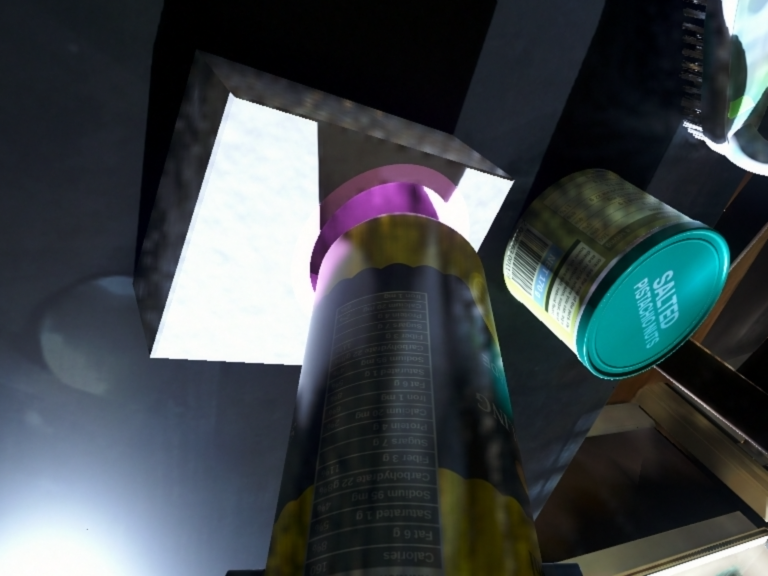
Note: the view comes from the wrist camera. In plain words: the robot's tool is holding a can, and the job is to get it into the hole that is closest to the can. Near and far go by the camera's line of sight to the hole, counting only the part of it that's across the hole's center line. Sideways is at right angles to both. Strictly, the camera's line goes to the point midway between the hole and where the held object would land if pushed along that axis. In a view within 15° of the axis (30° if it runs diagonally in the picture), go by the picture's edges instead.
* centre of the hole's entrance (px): (385, 255)
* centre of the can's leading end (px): (401, 272)
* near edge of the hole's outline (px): (342, 205)
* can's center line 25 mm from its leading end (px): (401, 316)
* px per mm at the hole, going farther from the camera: 2.0
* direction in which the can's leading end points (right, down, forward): [0.02, -0.59, 0.81]
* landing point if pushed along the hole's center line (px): (386, 255)
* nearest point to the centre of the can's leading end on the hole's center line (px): (399, 272)
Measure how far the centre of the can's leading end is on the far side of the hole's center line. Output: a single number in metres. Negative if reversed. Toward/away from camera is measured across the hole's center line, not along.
0.000
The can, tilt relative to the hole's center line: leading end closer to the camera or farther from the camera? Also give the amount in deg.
15° farther
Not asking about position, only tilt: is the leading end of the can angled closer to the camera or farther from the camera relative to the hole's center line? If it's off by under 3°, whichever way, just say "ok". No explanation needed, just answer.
farther
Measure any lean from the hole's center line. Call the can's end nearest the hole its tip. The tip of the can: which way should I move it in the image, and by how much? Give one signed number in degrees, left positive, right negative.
21°
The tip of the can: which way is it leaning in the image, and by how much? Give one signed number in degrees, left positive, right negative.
-21°
